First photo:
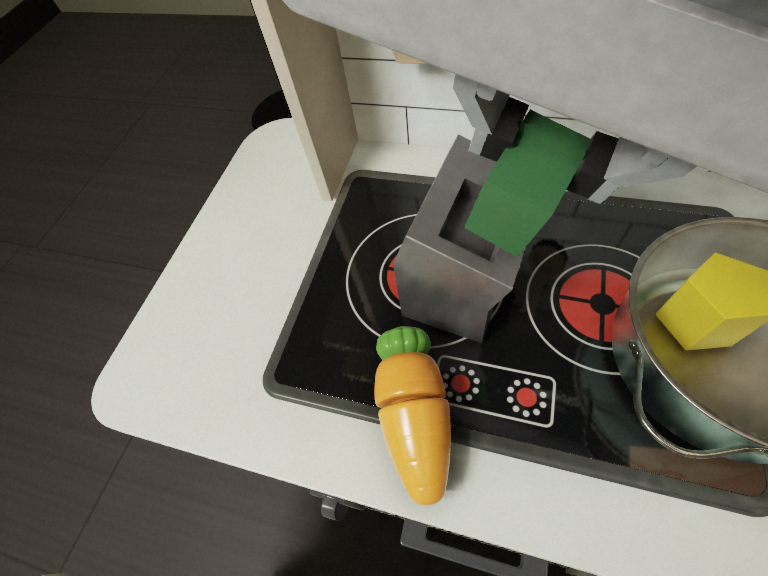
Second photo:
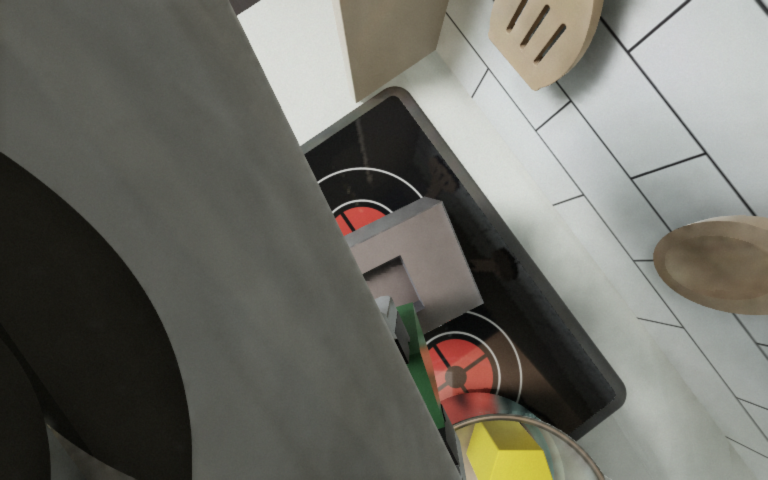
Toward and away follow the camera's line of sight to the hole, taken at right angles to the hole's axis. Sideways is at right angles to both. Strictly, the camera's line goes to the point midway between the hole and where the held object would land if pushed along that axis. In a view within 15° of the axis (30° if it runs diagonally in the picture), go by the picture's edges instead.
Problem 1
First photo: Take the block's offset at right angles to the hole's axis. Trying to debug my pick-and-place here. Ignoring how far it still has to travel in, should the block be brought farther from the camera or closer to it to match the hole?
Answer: Farther
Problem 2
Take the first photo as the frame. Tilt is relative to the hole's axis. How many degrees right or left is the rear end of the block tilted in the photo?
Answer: 4° left.
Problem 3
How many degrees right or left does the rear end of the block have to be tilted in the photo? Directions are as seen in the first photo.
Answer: 4° right.
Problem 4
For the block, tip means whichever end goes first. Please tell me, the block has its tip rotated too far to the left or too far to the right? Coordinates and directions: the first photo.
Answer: Too far to the right.
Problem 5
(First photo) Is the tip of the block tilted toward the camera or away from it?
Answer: away
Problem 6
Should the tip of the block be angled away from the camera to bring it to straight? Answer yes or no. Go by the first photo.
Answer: no
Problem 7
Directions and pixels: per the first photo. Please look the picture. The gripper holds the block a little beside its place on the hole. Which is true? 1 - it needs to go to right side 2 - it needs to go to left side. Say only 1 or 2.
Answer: 2
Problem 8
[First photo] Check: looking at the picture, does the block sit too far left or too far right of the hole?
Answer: Too far right
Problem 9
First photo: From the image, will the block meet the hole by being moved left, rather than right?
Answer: Yes
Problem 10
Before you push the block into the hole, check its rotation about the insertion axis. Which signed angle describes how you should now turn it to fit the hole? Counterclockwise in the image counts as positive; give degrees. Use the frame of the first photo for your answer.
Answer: +7°
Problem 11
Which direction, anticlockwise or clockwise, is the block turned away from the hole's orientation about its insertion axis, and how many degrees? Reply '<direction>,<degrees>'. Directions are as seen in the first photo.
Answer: clockwise,7
